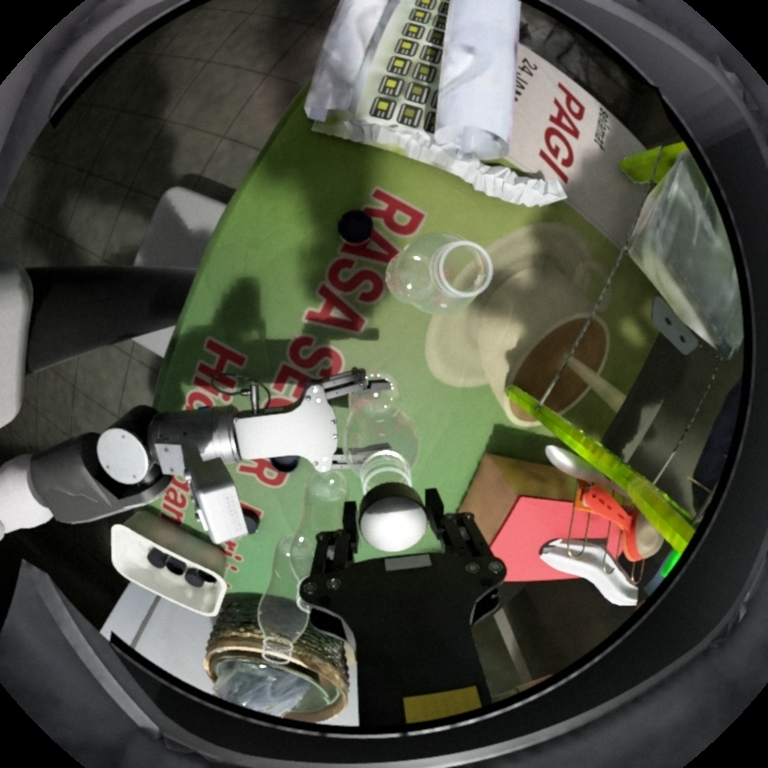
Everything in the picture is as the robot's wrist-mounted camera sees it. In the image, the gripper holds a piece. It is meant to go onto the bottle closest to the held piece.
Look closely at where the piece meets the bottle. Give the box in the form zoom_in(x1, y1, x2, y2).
zoom_in(350, 450, 460, 560)
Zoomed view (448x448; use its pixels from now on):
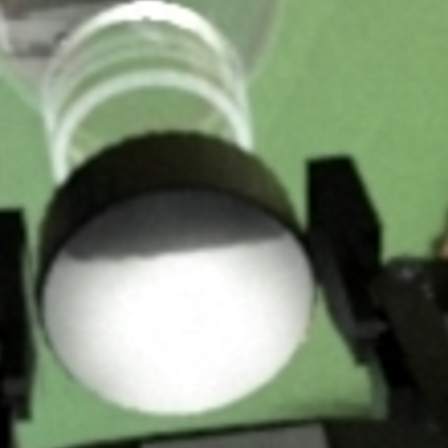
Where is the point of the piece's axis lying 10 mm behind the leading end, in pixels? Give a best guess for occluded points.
(174, 279)
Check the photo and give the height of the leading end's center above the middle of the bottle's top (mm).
21.4
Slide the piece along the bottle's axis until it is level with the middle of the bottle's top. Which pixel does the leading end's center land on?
(156, 167)
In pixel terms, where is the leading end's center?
(168, 246)
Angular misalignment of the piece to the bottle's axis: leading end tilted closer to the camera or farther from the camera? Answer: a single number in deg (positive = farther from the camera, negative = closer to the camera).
8
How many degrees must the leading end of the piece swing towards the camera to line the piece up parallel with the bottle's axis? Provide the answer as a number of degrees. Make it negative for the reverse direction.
8
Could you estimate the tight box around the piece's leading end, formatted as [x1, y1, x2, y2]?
[35, 128, 299, 353]
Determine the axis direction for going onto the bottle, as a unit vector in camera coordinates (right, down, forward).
[-0.07, -0.28, 0.96]
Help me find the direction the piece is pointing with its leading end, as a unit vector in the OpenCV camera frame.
[-0.06, -0.14, 0.99]
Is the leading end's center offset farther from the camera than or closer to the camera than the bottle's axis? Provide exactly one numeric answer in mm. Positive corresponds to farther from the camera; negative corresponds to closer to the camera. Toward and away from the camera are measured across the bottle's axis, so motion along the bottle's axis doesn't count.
1.7
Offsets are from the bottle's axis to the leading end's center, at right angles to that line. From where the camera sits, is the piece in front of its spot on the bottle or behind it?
behind
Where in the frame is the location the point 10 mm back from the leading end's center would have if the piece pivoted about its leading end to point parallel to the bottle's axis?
(174, 287)
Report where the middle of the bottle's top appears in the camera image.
(153, 160)
